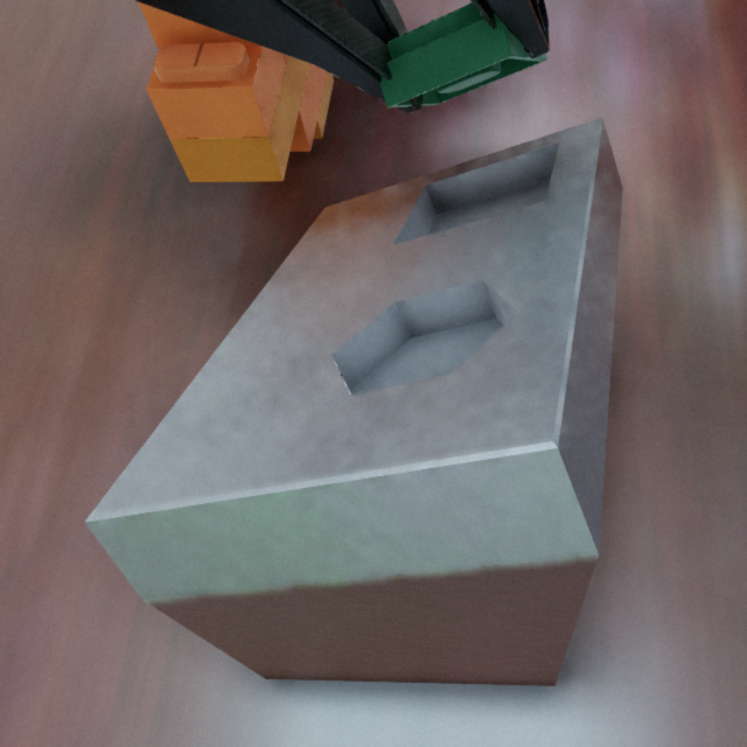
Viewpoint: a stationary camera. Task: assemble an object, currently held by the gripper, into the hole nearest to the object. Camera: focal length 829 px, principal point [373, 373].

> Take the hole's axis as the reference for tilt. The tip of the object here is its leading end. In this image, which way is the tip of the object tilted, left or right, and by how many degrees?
Left, 3 degrees
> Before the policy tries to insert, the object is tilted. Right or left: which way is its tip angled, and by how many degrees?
Left, 3 degrees
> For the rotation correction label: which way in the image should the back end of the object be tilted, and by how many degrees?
Left, 3°
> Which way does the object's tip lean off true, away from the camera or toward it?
Toward
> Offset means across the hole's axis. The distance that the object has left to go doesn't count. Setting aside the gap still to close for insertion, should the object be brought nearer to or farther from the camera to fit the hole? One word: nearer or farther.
nearer
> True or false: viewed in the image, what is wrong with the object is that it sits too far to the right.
True
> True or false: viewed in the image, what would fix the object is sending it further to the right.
False
